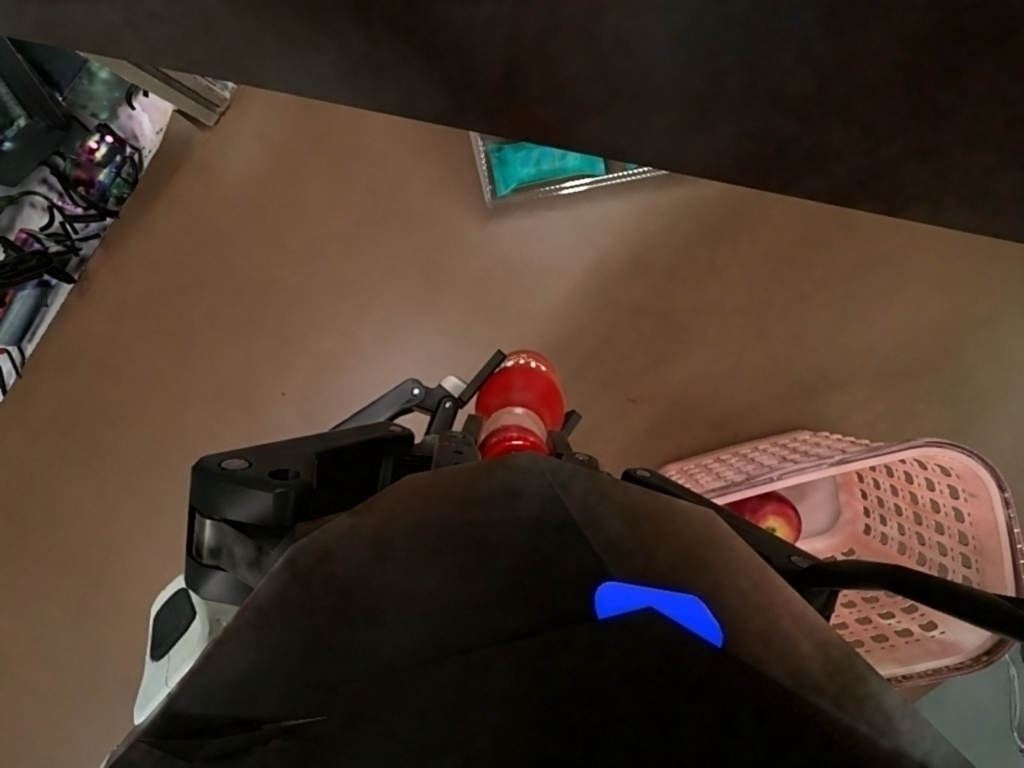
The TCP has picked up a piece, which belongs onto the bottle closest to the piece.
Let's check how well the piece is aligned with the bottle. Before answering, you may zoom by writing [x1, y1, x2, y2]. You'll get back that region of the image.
[460, 380, 600, 520]
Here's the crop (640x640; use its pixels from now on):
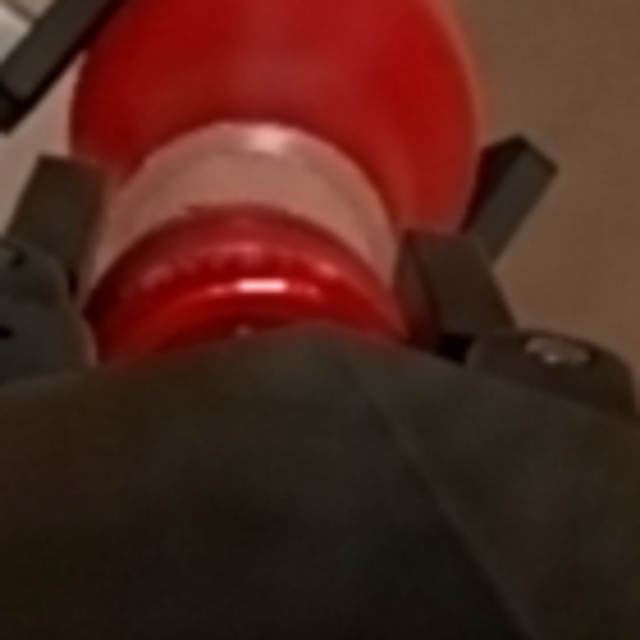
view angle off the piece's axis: 17.8°
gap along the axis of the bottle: 9 mm
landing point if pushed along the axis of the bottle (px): [246, 331]
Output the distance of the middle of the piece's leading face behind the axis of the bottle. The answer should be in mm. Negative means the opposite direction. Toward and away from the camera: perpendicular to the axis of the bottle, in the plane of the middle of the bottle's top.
0
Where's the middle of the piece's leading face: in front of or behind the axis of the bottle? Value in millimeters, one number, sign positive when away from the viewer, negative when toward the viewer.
0
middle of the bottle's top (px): [237, 327]
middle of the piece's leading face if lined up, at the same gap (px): [229, 361]
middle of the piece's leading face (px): [239, 364]
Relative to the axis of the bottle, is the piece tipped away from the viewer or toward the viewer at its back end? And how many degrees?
2.7° toward
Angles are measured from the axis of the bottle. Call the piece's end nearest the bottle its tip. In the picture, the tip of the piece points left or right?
left
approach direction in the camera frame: [0.07, -0.17, 0.98]
